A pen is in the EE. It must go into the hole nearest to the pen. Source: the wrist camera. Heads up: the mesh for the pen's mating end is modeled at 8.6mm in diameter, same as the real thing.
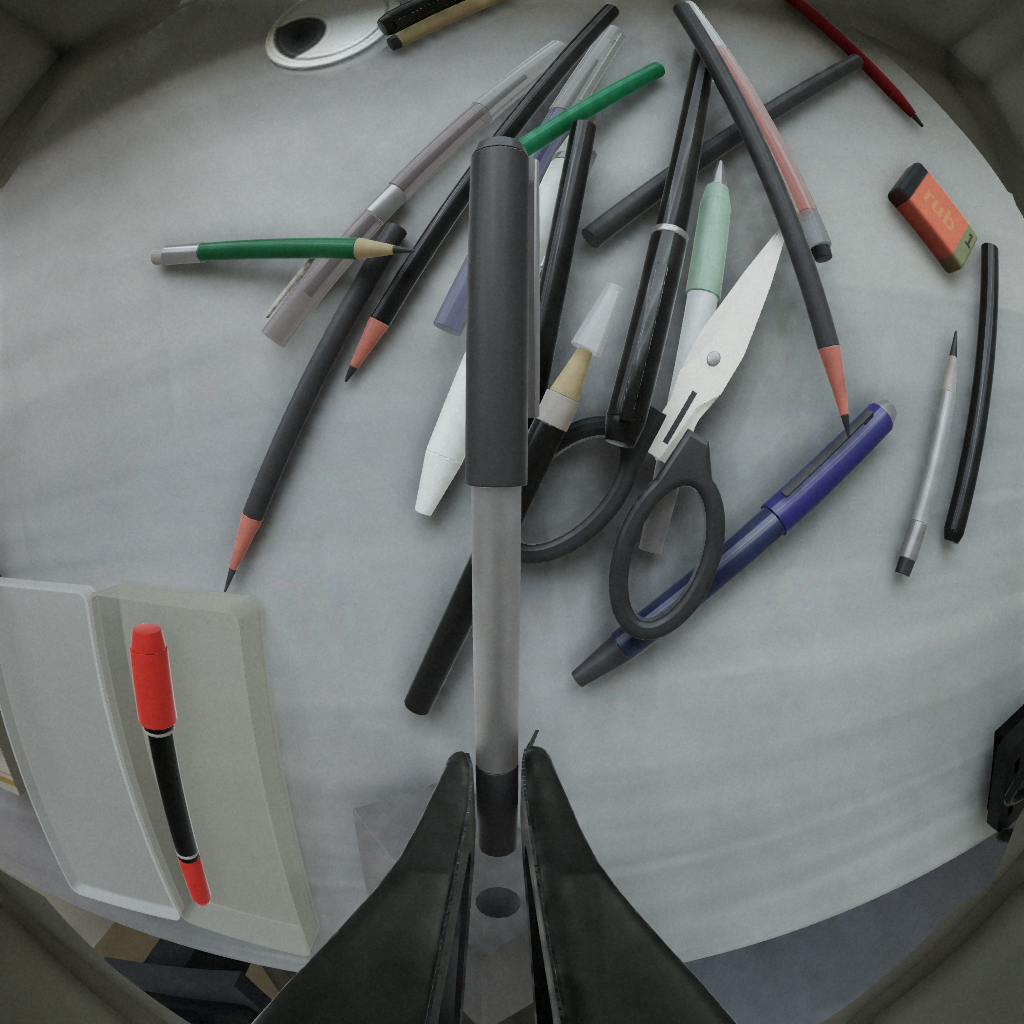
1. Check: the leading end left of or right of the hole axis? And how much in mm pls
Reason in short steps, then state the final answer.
Leading end at (497,844), hole at (498,902)
Gap along the axis ≈ 24.7 mm
Pushed straight in, it lands at (497,913)
Its miss has a component of 0.9 px left
Scale that way ≈ 4.08 px/mm
Offset = 0.9 / 4.08 = 0.2 mm
Answer: 0.2 mm left

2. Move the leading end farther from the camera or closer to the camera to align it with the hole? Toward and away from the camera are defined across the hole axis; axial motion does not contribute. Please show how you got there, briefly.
Leading end at (497,844), hole at (498,902)
Gap along the axis ≈ 24.7 mm
Pushed straight in, it lands at (497,913)
Its miss has a component of 11.0 px closer to the camera
Scale that way ≈ 2.79 px/mm
Offset = 11.0 / 2.79 = 3.9 mm
Answer: Farther

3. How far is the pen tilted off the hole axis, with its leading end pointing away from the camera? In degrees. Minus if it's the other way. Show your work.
If it were straight, the pen would be seen about 48° from end-on
It's seen about 45° from end-on
Its rear end leans 48 - 45 = 3° closer to the camera, so its leading end points farther from the camera
Answer: 3

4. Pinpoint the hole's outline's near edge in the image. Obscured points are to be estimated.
(497,918)

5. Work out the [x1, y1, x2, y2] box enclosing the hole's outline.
[475, 887, 520, 917]

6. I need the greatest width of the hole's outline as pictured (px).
45

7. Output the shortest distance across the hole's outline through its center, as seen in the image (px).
31

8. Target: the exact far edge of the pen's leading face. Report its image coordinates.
(498,831)

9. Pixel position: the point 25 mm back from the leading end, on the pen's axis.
(497,757)

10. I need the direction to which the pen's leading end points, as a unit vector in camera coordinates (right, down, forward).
[-0.01, 0.99, 0.15]

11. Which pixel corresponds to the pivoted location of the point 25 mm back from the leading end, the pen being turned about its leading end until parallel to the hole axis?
(499,753)
